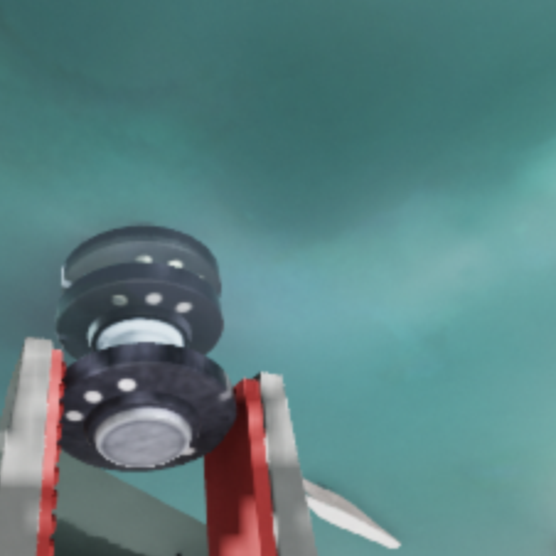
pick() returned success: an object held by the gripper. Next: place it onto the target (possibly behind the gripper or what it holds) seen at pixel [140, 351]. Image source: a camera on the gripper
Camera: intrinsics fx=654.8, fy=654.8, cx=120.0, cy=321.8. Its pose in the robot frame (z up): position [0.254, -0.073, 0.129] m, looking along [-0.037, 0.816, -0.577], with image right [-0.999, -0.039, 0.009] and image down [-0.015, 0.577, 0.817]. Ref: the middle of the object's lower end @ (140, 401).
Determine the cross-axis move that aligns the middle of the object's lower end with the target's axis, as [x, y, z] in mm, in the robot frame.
[-0.4, 2.9, 0.0]

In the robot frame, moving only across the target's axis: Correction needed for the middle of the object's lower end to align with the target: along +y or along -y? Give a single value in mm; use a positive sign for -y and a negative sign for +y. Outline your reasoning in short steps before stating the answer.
Move right ≈ 0.2 mm, along [-1.00, -0.08, 0.00]
Move farther from the camera ≈ 2.9 mm, along [-0.08, 1.00, 0.00]
y: 0.2 × -0.08 + 2.9 × 1.0 = 2.9 mm
So: -2.9

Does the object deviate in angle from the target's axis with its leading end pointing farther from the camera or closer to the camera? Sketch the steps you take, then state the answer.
Leading end at (140, 401)
10 mm back along its center line: (143, 445)
If it were straight, that would be at (142, 448)
The difference has a component of 3.1 px closer to the camera
At about 2.25 px/mm, that's 3.1 / 2.25 = 1.4 mm
Its rear end leans asin(1.4 / 10) = 8° that way, so its leading end points farther from the camera
So: farther

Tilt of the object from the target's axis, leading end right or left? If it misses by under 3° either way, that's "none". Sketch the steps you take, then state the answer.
Leading end at (140, 401)
10 mm back along its center line: (143, 445)
If it were straight, that would be at (142, 448)
The difference has a component of 1.7 px right
At about 5.36 px/mm, that's 1.7 / 5.36 = 0.3 mm
Its rear end leans asin(0.3 / 10) = 2° that way, so its leading end points left
So: none

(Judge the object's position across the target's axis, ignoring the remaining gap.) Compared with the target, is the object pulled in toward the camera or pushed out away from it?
Pulled in

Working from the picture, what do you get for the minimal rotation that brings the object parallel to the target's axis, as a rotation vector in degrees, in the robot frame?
[-8, 1, 0]

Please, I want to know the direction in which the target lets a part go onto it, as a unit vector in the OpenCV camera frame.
[-0.01, -0.82, 0.58]

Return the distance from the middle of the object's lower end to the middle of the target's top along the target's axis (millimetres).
13.6 mm

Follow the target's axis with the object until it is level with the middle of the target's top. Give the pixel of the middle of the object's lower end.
(138, 343)
